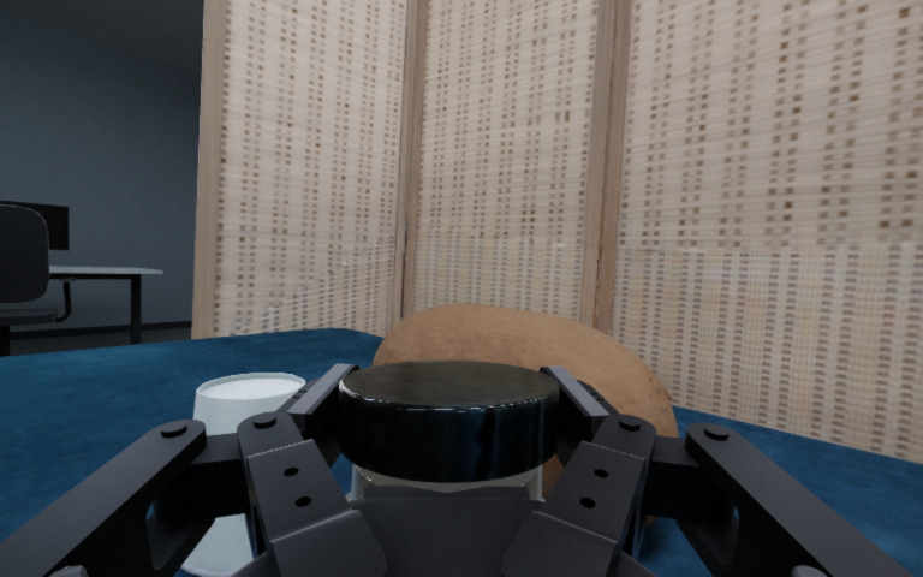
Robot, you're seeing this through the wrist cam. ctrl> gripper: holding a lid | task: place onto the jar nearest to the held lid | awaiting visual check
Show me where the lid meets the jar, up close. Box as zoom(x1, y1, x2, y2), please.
zoom(340, 217, 700, 577)
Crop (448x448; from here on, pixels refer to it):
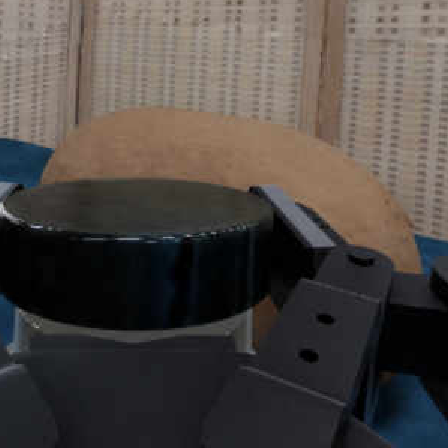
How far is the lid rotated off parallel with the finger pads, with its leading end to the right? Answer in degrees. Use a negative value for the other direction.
0
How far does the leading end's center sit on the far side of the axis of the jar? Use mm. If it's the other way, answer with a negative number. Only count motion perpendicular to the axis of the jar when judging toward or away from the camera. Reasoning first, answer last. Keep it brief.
Leading end at (135, 271), jar at (135, 289)
Gap along the axis ≈ 6.0 mm
Pushed straight on, it lands at (134, 295)
Its miss has a component of 5.8 px nearer to the camera
Scale that way ≈ 1.74 px/mm
Offset = 5.8 / 1.74 = 3.3 mm
=> -3.3
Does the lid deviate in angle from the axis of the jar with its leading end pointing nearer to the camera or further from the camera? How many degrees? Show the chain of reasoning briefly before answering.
If it were straight, the lid would be seen about 68° from end-on
It's seen about 71° from end-on
Its back end leans 71 - 68 = 3° further from the camera, so its leading end points nearer to the camera
=> Nearer, 3°
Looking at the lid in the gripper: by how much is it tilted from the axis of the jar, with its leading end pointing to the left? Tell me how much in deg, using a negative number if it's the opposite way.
-1
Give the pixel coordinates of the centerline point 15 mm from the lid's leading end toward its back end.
(136, 209)
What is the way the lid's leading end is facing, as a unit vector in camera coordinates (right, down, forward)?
[-0.02, 1.00, 0.01]
